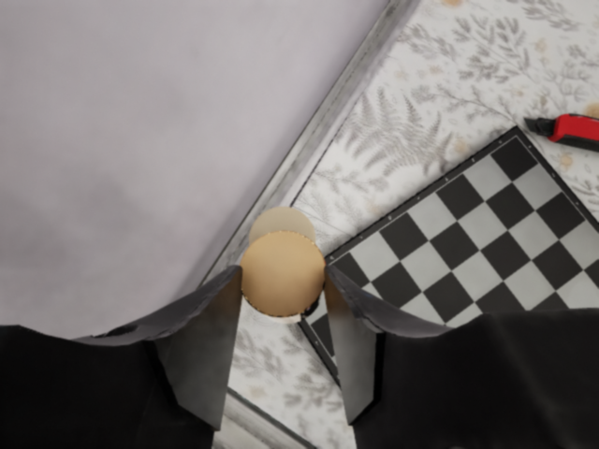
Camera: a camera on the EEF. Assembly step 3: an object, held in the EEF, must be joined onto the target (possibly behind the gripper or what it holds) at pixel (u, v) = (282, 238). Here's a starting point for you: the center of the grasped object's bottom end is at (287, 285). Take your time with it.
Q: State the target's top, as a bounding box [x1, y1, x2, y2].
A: [248, 206, 315, 272]
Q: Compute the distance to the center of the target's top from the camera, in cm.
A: 18.8 cm
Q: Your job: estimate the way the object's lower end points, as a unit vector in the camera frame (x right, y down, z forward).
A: [0.04, 0.39, 0.92]
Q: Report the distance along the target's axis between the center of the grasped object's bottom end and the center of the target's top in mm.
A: Unclear from nearly end-on: probably 3 to 23 mm. A look from the side would settle it.
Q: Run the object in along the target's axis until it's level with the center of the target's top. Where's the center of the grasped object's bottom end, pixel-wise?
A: (288, 285)
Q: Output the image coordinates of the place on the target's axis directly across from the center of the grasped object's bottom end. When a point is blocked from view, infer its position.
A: (281, 237)
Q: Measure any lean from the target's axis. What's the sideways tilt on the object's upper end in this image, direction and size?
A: Left, 2°
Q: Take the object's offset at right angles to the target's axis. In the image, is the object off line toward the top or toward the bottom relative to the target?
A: Toward the bottom
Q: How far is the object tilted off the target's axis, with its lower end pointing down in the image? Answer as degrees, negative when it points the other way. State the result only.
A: +14
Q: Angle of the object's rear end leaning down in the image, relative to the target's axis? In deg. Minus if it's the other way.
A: -14
